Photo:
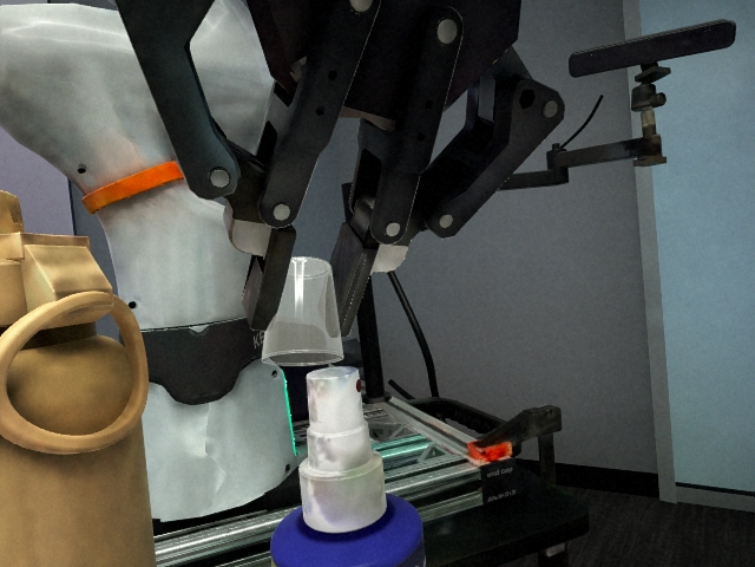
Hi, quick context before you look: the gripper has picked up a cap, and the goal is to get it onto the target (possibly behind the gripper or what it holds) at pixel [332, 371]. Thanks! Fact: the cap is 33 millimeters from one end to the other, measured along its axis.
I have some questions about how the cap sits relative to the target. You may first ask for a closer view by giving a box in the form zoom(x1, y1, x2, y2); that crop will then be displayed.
zoom(240, 220, 440, 420)
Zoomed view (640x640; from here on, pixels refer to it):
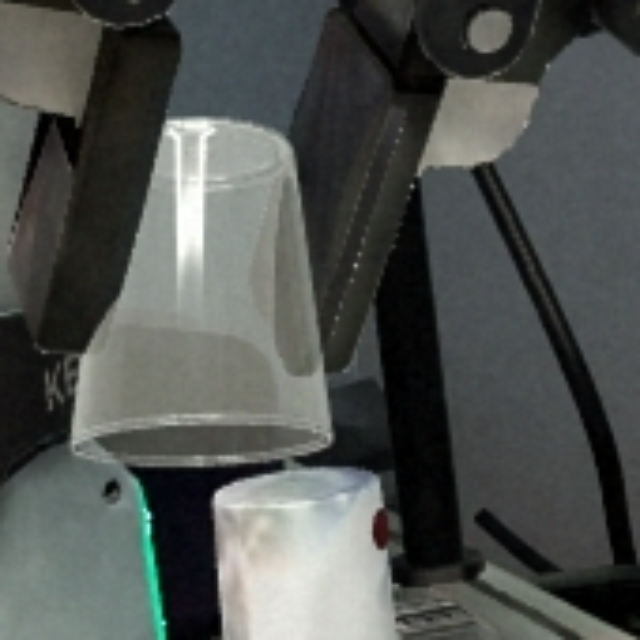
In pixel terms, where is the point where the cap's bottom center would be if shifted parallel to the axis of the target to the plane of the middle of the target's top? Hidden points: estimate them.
(207, 490)
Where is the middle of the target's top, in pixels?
(297, 484)
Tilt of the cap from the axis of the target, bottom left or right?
Left
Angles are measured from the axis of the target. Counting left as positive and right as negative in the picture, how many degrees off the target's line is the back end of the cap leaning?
-4°
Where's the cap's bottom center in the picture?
(203, 446)
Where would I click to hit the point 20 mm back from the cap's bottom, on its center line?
(201, 262)
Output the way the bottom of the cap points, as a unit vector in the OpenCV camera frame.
[0.06, 0.95, -0.31]
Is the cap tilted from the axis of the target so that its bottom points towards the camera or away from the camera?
Towards
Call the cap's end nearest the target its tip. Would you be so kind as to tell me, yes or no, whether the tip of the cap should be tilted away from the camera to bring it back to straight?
Yes
